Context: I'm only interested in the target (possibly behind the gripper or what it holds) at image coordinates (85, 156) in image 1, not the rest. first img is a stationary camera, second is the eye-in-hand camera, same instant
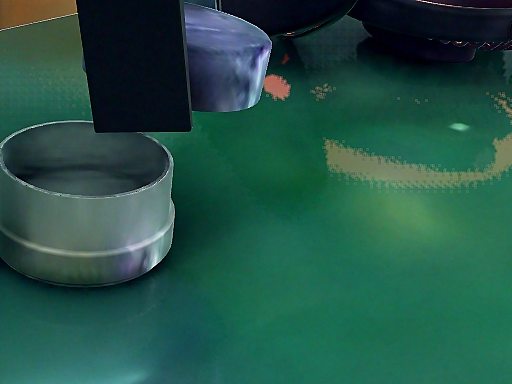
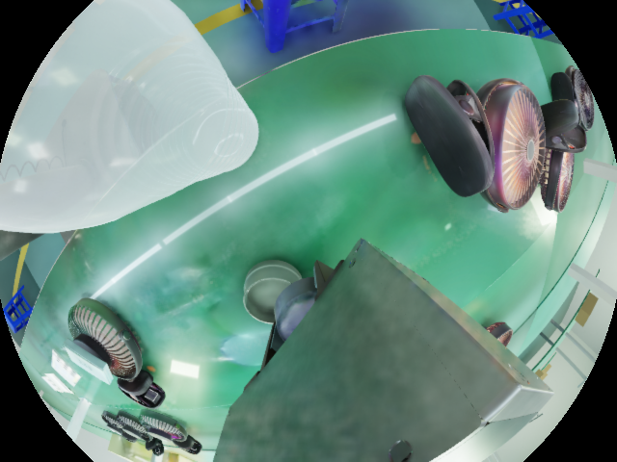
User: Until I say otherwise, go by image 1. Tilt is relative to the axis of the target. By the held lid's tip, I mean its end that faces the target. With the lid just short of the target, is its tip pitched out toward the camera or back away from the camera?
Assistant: Out toward the camera

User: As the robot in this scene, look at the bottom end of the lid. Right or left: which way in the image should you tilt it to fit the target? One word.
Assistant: right

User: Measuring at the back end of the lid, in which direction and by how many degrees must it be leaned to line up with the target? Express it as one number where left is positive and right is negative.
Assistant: +5°

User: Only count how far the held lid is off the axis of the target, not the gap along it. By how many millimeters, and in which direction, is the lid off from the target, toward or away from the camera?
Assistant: 20.5 mm away from the camera

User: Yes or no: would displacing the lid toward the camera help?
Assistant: Yes

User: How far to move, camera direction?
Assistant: 20.5 mm toward the camera.

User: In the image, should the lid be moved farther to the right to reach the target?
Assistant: No

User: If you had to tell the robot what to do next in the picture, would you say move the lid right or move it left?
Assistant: I'd say move it left.

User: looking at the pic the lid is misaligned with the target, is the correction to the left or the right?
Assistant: to the left
